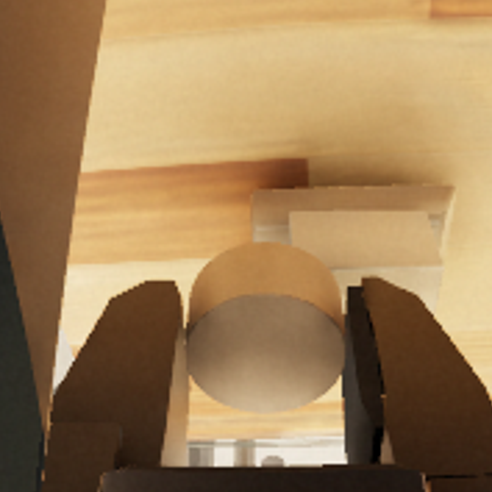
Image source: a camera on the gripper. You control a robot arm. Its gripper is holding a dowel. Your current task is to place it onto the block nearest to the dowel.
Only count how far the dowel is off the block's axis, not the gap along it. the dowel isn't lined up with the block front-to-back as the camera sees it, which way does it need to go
back, away from the camera

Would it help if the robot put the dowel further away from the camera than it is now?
Yes

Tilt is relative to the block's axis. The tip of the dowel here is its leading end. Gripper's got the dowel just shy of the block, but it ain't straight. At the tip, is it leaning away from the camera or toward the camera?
Away

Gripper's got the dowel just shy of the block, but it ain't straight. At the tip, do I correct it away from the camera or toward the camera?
Toward

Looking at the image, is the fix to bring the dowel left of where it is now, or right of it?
The fix is to bring it right.
